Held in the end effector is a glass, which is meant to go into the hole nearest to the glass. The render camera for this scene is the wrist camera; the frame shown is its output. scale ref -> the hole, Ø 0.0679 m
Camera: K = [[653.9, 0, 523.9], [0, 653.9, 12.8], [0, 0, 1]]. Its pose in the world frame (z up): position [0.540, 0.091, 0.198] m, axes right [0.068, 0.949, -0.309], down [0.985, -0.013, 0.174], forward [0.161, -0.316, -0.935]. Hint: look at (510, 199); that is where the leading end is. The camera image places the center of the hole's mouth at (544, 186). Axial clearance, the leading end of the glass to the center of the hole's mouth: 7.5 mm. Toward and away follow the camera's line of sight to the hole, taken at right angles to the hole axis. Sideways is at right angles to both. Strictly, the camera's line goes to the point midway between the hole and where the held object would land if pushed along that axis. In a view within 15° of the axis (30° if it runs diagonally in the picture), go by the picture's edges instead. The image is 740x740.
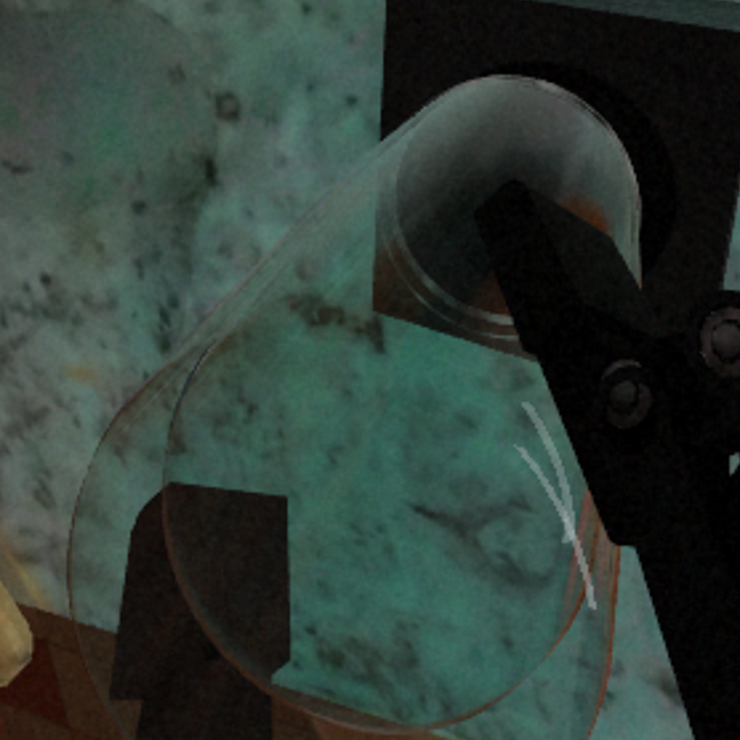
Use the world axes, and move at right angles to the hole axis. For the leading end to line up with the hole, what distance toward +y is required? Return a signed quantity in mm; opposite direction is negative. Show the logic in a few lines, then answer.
Move to the right ≈ 5.1 mm, along [0.59, 0.81, 0.00]
Move further from the camera ≈ -4.8 mm, along [0.81, -0.59, 0.00]
y: 5.1 × 0.81 + -4.8 × -0.59 = 7.0 mm
Answer: 7.0
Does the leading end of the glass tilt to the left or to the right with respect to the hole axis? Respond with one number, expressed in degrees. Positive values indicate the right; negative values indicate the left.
-5
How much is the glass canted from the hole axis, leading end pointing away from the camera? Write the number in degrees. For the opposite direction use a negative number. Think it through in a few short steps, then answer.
If it were straight, the glass would be seen about 32° from end-on
It's seen about 21° from end-on
Its rear end leans 32 - 21 = 11° nearer to the camera, so its leading end points further from the camera
Answer: 11
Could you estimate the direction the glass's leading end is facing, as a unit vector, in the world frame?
[0.11, -0.19, -0.98]
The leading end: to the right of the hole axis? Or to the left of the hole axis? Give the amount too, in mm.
Left, 5.1 mm
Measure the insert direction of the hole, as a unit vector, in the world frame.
[0.00, 0.00, -1.00]
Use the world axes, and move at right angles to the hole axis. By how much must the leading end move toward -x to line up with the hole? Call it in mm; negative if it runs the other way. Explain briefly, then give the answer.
Move to the right ≈ 5.1 mm, along [0.59, 0.81, 0.00]
Move further from the camera ≈ -4.8 mm, along [0.81, -0.59, 0.00]
x: 5.1 × 0.59 + -4.8 × 0.81 = -0.9 mm
Answer: 0.9
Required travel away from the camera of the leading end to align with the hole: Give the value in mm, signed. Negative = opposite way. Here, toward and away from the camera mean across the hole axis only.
-4.8
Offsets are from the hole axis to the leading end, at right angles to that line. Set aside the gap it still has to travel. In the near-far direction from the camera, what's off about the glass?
It's too far from the camera.
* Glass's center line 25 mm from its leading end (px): (492, 238)
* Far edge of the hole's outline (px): (481, 273)
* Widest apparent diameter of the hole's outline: 263 px
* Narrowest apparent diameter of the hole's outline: 228 px
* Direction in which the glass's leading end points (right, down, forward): [0.13, -0.05, 0.99]
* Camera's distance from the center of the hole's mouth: 17.8 cm
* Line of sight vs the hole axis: 30 degrees
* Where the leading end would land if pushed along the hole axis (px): (519, 187)
